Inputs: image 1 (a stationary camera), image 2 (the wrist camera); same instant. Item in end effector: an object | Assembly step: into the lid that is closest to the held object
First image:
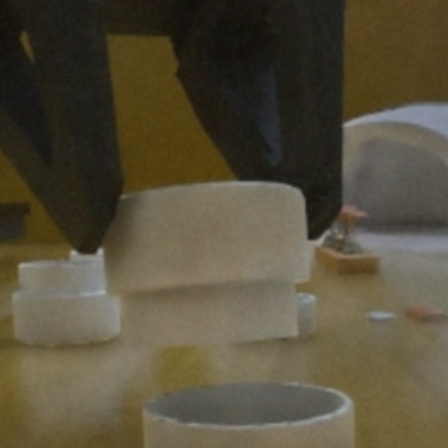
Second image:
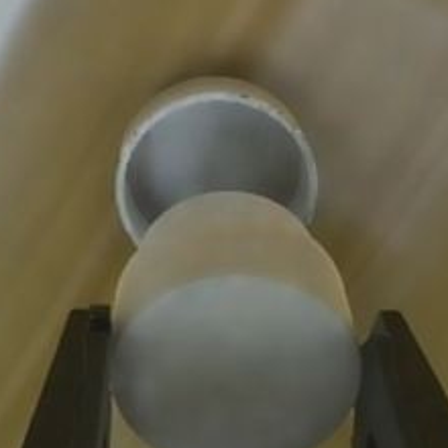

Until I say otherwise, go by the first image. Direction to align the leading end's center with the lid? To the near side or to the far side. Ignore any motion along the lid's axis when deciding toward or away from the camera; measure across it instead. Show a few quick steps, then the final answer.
The first image: leading end at (211, 342), lid at (247, 402)
The second image: leading end at (226, 270), lid at (216, 189)
Let g be the gap along the axis, d the offset away from the first image's camera, and s the offset to the right in the first image
s ≈ -5.5 mm
In the first image it looks 10.3 mm out along the axis: 0.98 g + 0.22 d = 10.3
In the second image it looks 12.7 mm out along the axis: 0.4 g + 0.75 d - 0.53 s = 12.7
Solving: g = 8.6 mm, d = 8.5 mm
Answer: near side

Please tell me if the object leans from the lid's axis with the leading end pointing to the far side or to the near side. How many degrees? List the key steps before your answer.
If it were straight, the object would be seen about 81° from end-on
It's seen about 89° from end-on
Its rear end leans 89 - 81 = 8° to the far side, so its leading end points to the near side
Answer: 8° to the near side

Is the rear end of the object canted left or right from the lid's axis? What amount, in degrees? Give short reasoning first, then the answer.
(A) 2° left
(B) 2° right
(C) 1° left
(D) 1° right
Leading end at (211, 342)
20 mm back along its center line: (203, 222)
If it were straight, that would be at (207, 221)
The difference has a component of 5.0 px left
At about 6.06 px/mm, that's 5.0 / 6.06 = 0.8 mm
Its rear end leans asin(0.8 / 20) = 2° that way, so its leading end points right
Answer: A

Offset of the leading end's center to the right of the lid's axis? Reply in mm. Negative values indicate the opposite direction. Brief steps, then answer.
Leading end at (211, 342), lid at (247, 402)
Gap along the axis ≈ 8.7 mm
Pushed straight in, it lands at (213, 392)
Its miss has a component of 33.5 px left
Scale that way ≈ 6.07 px/mm
Offset = 33.5 / 6.07 = 5.5 mm
Answer: -5.5
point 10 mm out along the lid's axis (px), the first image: (245, 340)
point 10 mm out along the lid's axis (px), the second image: (220, 215)
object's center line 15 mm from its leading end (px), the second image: (231, 334)
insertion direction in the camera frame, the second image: [-0.01, -0.24, 0.97]
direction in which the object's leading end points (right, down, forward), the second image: [0.01, -0.36, 0.93]
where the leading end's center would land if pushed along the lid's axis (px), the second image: (222, 244)

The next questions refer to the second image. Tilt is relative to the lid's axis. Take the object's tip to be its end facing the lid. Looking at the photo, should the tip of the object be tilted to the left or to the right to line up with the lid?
To the left.

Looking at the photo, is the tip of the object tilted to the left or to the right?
To the right.
